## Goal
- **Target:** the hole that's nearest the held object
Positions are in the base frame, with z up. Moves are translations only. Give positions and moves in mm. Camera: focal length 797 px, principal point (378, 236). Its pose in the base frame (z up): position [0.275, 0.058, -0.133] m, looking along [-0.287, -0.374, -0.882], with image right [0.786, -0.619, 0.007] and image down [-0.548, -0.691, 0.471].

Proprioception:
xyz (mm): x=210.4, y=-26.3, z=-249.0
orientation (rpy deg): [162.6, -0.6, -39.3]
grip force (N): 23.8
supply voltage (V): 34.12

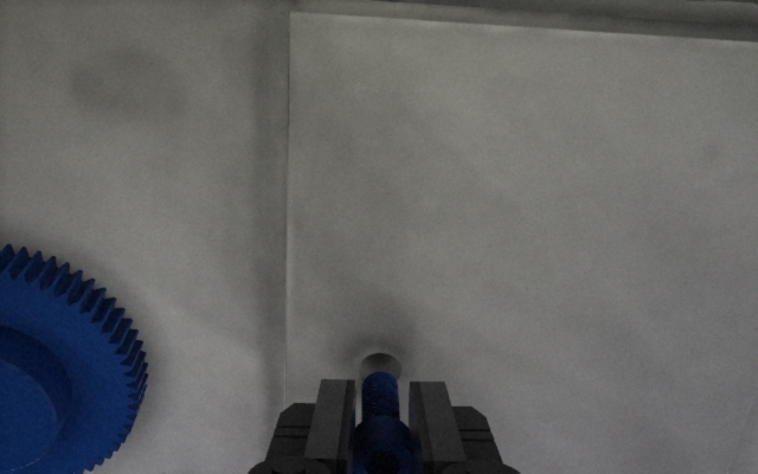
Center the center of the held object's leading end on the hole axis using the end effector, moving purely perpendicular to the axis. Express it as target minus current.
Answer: x=2.0, y=2.5, z=0.0

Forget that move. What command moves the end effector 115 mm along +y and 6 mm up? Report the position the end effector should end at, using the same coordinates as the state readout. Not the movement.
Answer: x=210.4, y=88.7, z=-243.0
